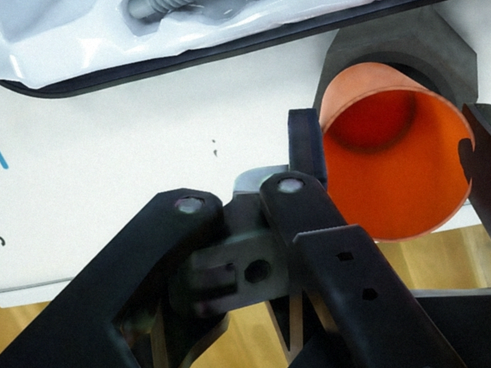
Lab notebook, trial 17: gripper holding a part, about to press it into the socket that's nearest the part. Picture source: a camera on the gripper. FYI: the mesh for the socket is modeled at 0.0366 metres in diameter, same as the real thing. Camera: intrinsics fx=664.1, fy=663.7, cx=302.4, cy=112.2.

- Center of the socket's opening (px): [388, 114]
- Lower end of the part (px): [368, 107]
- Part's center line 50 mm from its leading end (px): [395, 164]
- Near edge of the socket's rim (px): [403, 64]
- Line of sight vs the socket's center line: 26°
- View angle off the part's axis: 18°
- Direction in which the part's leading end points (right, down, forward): [-0.04, -0.29, 0.96]
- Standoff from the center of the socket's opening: 7 mm
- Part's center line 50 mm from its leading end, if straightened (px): [341, 190]
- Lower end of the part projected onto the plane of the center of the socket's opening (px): [370, 99]
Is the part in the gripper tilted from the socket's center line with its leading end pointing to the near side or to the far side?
Far side
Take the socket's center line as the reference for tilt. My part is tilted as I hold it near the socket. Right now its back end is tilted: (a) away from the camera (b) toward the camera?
b
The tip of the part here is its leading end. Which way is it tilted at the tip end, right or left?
left
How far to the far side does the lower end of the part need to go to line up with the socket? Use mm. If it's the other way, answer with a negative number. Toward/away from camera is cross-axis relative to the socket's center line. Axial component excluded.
4
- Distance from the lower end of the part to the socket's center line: 8 mm
